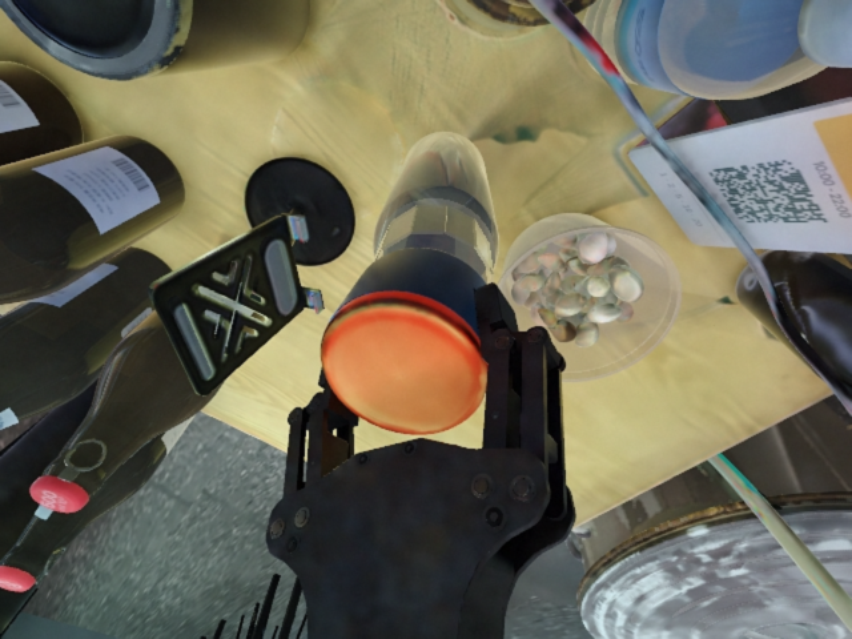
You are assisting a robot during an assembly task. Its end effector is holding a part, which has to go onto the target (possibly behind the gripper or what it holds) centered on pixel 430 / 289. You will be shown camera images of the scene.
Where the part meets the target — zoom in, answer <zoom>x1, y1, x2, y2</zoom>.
<zoom>290, 200, 530, 440</zoom>
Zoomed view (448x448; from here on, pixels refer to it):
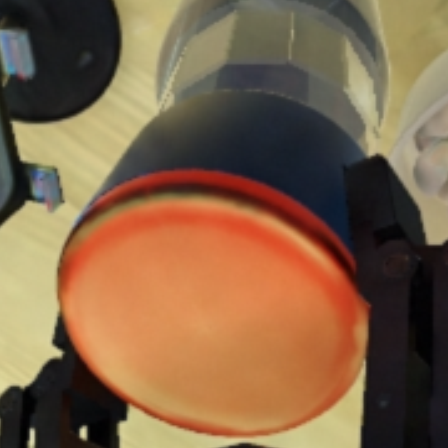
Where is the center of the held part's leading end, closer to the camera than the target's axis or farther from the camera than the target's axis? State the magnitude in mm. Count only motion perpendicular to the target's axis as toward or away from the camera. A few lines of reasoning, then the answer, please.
Leading end at (250, 215), target at (263, 166)
Gap along the axis ≈ 11.3 mm
Pushed straight on, it lands at (253, 190)
Its miss has a component of 24.2 px farther from the camera
Scale that way ≈ 3.55 px/mm
Offset = 24.2 / 3.55 = 6.8 mm
Answer: Farther, 6.8 mm
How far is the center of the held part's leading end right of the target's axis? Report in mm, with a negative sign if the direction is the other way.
-1.5
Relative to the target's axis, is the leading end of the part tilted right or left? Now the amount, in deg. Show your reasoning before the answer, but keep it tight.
Leading end at (250, 215)
30 mm back along its center line: (219, 292)
If it were straight, that would be at (240, 299)
The difference has a component of 21.5 px left
At about 5.06 px/mm, that's 21.5 / 5.06 = 4.2 mm
Its rear end leans asin(4.2 / 30) = 8° that way, so its leading end points right
Answer: Right, 8°
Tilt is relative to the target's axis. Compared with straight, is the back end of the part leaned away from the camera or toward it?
Toward the camera
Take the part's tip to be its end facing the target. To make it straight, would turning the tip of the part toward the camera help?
Yes
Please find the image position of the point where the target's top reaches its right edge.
(380, 181)
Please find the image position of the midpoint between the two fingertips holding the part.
(229, 235)
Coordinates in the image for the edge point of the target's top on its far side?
(251, 260)
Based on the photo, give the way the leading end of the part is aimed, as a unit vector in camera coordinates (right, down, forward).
[0.20, -0.51, 0.84]
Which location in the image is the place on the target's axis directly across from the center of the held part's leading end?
(260, 191)
